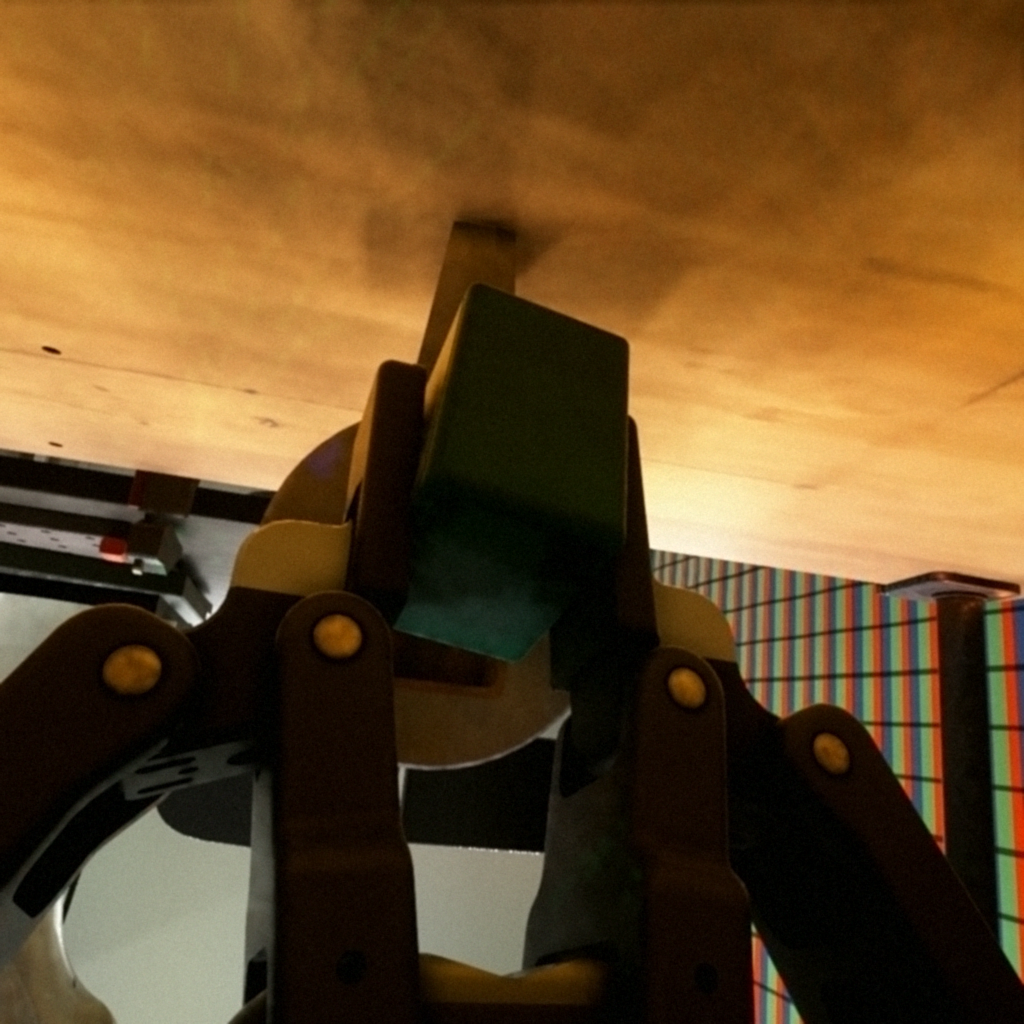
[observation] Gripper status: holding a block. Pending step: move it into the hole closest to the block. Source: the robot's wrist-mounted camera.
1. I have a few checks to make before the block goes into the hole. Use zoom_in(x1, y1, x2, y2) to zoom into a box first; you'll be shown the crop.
zoom_in(240, 220, 740, 720)
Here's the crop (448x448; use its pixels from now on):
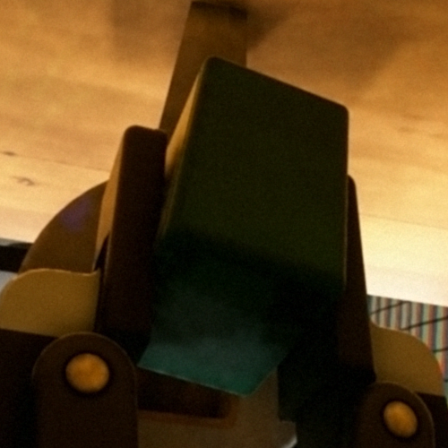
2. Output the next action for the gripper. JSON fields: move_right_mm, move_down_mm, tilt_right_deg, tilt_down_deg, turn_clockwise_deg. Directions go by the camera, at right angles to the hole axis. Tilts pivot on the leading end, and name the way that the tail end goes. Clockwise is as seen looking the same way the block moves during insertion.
{"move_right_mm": -0.3, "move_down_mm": 0.2, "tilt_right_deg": -12, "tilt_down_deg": 21, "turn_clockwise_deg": -6}
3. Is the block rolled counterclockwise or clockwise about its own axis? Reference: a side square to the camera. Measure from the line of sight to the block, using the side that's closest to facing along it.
counterclockwise
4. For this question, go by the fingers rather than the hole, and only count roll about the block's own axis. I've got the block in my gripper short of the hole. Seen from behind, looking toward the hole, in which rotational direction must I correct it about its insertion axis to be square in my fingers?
Counter-clockwise
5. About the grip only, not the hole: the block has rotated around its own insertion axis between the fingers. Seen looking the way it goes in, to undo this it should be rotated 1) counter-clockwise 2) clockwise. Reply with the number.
1
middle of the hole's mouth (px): (178, 320)
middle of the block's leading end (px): (196, 288)
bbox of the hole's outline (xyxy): [101, 225, 249, 420]
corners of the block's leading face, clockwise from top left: (150, 190), (269, 230), (250, 401), (105, 361)
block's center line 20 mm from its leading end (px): (234, 223)
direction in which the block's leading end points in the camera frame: [-0.36, 0.55, 0.75]
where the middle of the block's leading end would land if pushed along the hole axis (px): (180, 319)
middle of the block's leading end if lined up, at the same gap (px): (195, 289)
